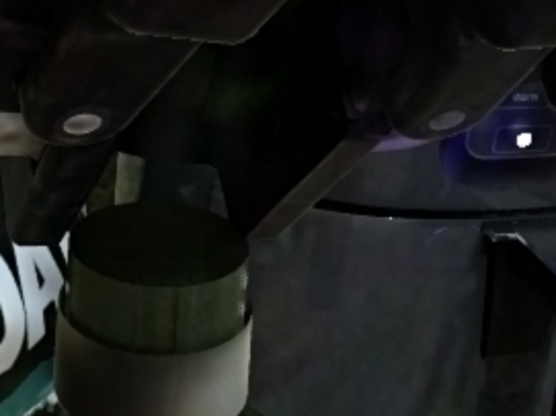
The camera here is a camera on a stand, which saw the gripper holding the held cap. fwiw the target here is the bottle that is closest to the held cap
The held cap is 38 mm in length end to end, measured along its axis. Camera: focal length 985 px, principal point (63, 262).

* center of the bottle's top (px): (158, 240)
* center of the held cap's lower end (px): (167, 119)
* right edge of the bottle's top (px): (250, 246)
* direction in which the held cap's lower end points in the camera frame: [-0.09, 0.87, 0.49]
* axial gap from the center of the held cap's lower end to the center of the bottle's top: 1.96 cm
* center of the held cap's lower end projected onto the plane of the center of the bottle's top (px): (159, 241)
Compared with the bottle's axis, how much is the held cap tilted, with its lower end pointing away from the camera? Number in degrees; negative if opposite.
-1
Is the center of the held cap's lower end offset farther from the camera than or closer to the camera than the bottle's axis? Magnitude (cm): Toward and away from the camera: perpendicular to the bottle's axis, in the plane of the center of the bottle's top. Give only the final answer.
closer, 0.02 cm
